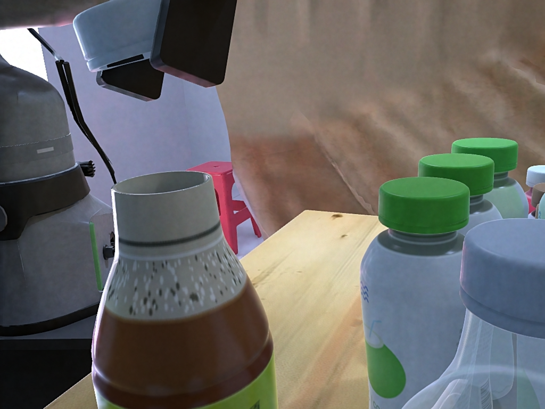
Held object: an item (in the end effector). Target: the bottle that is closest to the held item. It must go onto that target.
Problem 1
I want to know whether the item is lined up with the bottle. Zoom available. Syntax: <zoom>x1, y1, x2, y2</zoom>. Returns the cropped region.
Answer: <zoom>0, 0, 280, 280</zoom>
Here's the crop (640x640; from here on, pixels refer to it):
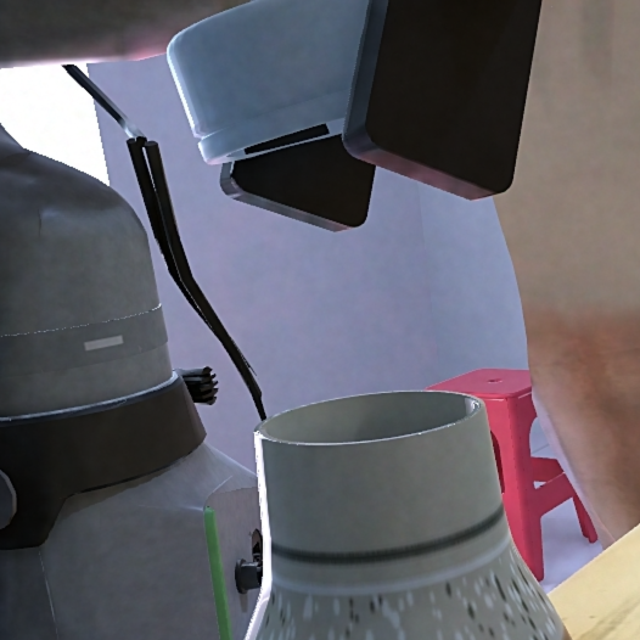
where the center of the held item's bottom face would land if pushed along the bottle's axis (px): (377, 395)
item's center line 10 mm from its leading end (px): (317, 54)
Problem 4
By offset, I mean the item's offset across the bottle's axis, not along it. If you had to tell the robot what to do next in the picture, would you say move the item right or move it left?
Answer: I'd say move it left.
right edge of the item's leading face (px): (472, 89)
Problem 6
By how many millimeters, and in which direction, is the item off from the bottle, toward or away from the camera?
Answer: 13.2 mm away from the camera
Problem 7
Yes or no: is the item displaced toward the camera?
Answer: No
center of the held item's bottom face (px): (342, 126)
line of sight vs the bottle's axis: 77°
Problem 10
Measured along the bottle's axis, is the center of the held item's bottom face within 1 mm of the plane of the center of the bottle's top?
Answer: no
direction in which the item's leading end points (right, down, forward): [0.27, 0.91, 0.30]
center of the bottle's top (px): (371, 415)
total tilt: 12°
